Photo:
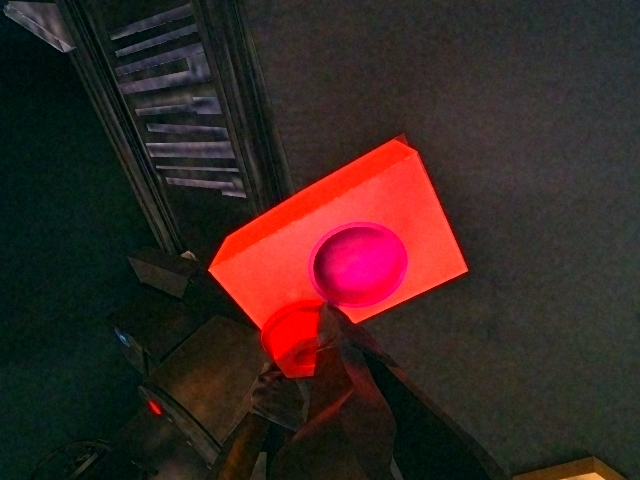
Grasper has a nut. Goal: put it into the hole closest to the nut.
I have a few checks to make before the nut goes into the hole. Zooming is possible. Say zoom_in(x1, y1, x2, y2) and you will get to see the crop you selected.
zoom_in(110, 150, 410, 450)
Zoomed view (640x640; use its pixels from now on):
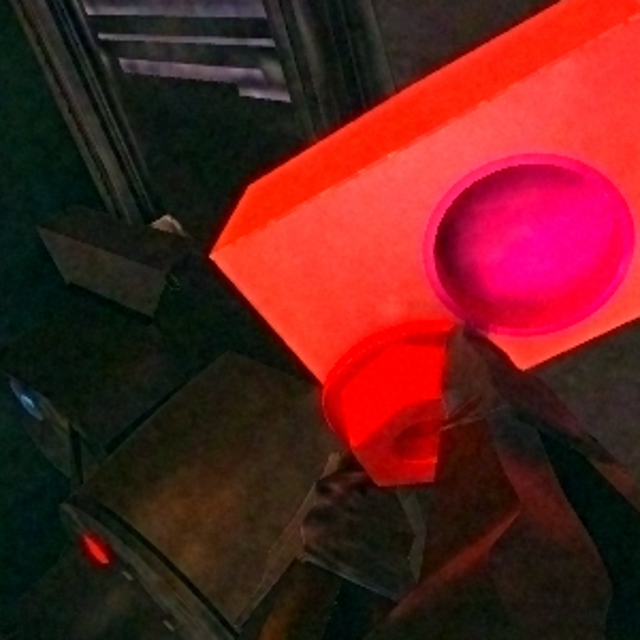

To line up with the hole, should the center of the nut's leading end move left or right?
right

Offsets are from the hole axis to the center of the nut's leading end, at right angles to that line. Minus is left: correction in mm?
26 mm

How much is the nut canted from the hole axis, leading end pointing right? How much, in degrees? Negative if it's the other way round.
-11

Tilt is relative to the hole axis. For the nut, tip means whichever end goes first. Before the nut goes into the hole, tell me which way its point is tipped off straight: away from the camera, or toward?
Toward

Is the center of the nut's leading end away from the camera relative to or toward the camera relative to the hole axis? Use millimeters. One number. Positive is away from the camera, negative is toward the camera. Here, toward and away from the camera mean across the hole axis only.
18
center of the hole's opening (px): (529, 251)
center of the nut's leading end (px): (411, 382)
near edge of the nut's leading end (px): (402, 321)
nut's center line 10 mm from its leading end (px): (422, 426)
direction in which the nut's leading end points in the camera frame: [-0.24, -0.56, 0.79]
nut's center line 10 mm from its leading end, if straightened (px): (410, 421)
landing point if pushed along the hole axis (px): (412, 337)
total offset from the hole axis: 32 mm
